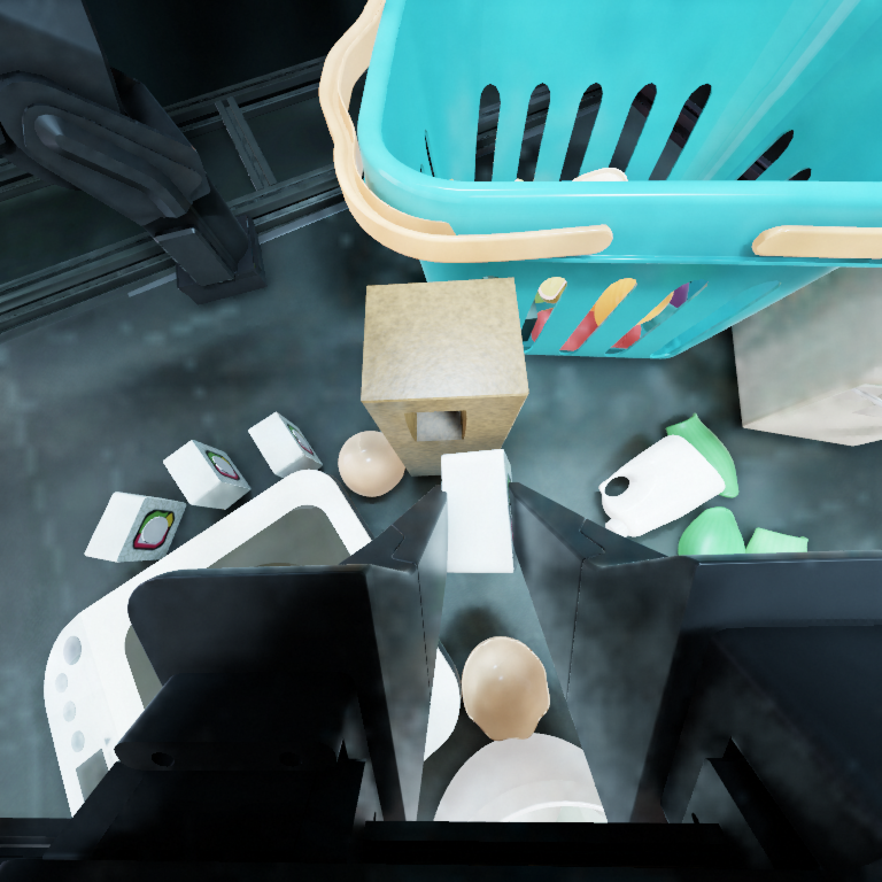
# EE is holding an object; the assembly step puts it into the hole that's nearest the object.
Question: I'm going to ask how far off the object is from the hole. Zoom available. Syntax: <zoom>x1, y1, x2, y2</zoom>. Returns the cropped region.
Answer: <zoom>340, 300, 630, 590</zoom>
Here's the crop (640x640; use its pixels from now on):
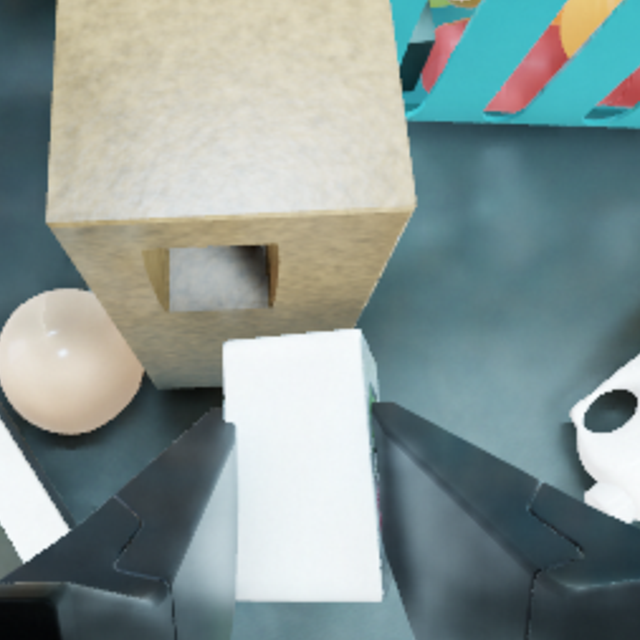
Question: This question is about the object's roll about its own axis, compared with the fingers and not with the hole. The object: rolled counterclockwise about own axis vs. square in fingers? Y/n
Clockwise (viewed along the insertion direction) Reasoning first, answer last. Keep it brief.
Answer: Across its leading end, its midline runs from (247, 357) to (368, 346)
Square in the fingers, that would run from (245, 354) to (368, 349)
So it's rolled about 13° counterclockwise
Answer: yes
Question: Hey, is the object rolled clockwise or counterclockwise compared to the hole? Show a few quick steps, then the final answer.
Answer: Across its leading end, its midline runs from (247, 357) to (368, 346)
Matched to the hole, that would run from (245, 354) to (367, 349)
So it's rolled about 14° counterclockwise
Answer: counterclockwise
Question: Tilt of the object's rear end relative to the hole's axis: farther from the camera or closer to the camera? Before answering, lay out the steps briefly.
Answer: If it were straight, the object would be seen about 76° from end-on
It's seen about 79° from end-on
Its rear end leans 79 - 76 = 3° farther from the camera, so its leading end points closer to the camera
Answer: farther
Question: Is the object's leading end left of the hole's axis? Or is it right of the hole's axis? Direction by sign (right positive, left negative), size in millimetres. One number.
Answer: 15.1
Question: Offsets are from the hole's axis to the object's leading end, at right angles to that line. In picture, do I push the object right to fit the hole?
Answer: No
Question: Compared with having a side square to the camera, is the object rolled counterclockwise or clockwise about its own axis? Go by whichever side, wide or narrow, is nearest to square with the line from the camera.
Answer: counterclockwise
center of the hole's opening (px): (214, 282)
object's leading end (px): (306, 352)
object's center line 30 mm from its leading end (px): (319, 544)
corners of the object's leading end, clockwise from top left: (221, 339), (359, 325), (375, 363), (267, 371)
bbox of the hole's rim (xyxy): [137, 243, 281, 312]
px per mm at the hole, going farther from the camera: 2.0
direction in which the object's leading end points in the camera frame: [-0.03, -0.97, 0.26]
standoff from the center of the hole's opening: 14.8 mm
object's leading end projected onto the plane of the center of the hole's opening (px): (300, 268)
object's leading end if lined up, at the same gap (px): (217, 363)
